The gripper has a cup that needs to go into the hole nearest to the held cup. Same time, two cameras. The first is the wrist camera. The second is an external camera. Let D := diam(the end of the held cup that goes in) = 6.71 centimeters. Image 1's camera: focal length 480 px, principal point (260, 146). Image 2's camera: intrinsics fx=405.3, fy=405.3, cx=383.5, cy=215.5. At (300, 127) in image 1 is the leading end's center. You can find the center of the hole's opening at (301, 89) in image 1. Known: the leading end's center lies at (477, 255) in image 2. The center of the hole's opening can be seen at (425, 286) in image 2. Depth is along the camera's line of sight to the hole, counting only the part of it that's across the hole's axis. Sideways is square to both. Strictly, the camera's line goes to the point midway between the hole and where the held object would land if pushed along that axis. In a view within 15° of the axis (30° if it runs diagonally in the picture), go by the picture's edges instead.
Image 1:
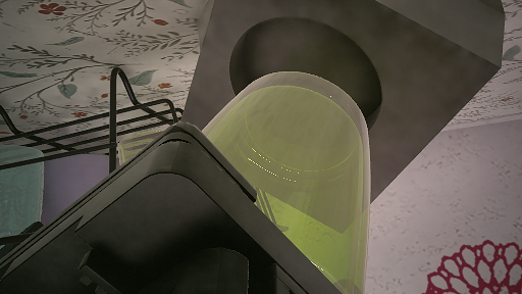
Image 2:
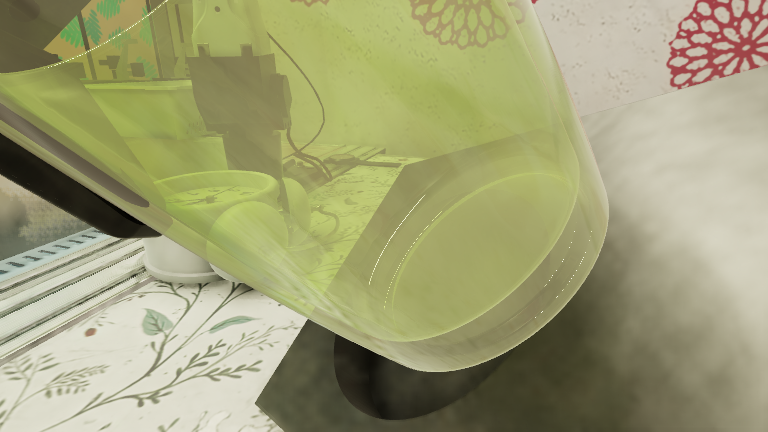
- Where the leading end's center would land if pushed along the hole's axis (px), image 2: (486, 264)
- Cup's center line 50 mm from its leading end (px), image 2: (328, 95)
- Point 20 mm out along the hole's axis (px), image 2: (376, 241)
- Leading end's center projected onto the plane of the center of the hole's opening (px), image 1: (302, 122)
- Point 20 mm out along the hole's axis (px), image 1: (286, 117)
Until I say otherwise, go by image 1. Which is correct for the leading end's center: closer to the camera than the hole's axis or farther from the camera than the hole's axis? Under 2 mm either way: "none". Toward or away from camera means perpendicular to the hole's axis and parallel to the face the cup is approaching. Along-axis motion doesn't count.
Farther
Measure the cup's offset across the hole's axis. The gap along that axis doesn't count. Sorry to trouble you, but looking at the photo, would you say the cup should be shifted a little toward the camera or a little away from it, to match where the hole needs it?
toward
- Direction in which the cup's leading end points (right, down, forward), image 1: [0.31, -0.64, 0.70]
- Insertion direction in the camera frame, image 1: [0.37, -0.66, 0.66]
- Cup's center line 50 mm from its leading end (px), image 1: (267, 207)
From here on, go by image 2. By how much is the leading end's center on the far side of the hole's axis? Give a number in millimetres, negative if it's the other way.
-11.4
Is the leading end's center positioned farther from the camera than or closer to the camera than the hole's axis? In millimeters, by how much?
Closer, 11.4 mm
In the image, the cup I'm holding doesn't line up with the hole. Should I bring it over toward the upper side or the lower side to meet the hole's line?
lower
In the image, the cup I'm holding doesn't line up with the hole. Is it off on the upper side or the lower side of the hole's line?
upper
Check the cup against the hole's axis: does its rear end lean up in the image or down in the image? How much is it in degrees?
Up, 1 degree
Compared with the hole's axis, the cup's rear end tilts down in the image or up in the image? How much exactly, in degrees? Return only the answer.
Up, 1 degree
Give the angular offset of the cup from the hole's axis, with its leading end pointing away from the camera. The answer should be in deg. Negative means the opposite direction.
-4
